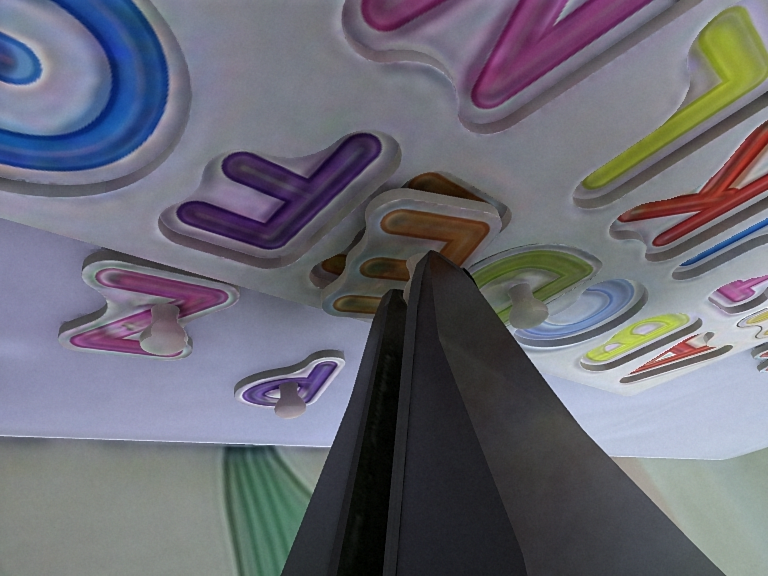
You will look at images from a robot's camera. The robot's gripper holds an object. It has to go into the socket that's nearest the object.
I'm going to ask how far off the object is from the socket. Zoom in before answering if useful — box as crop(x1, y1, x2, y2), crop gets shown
crop(240, 80, 640, 480)
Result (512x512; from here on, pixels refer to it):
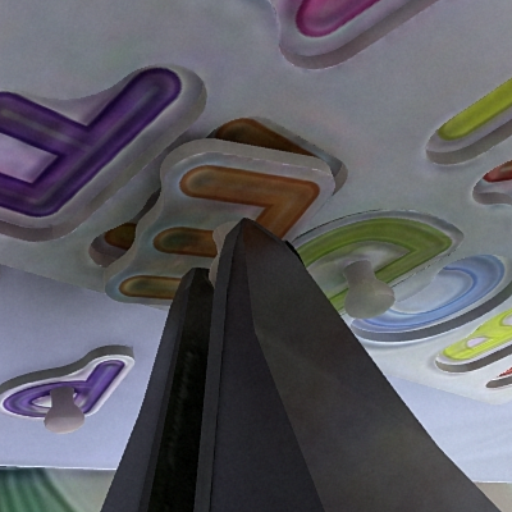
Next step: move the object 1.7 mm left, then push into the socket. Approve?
No. That move goes the wrong way. Turn the object 18° clockwise, as seen from its back end. Shift the object 1.7 mm right. Then slide it straight in.
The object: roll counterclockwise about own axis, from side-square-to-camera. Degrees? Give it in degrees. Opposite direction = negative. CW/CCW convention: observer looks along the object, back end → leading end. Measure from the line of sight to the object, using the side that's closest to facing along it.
-32
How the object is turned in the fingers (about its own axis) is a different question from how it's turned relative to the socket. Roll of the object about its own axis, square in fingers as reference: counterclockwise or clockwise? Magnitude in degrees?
Counterclockwise, 15°
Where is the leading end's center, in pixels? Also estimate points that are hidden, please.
(208, 230)
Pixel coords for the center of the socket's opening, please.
(215, 217)
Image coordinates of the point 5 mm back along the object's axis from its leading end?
(213, 252)
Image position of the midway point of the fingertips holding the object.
(271, 283)
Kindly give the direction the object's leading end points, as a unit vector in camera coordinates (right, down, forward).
[-0.17, -0.83, 0.53]
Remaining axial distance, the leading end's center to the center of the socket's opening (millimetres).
2.3 mm
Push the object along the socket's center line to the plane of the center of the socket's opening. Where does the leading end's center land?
(206, 220)
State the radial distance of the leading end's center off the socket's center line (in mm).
1.8 mm
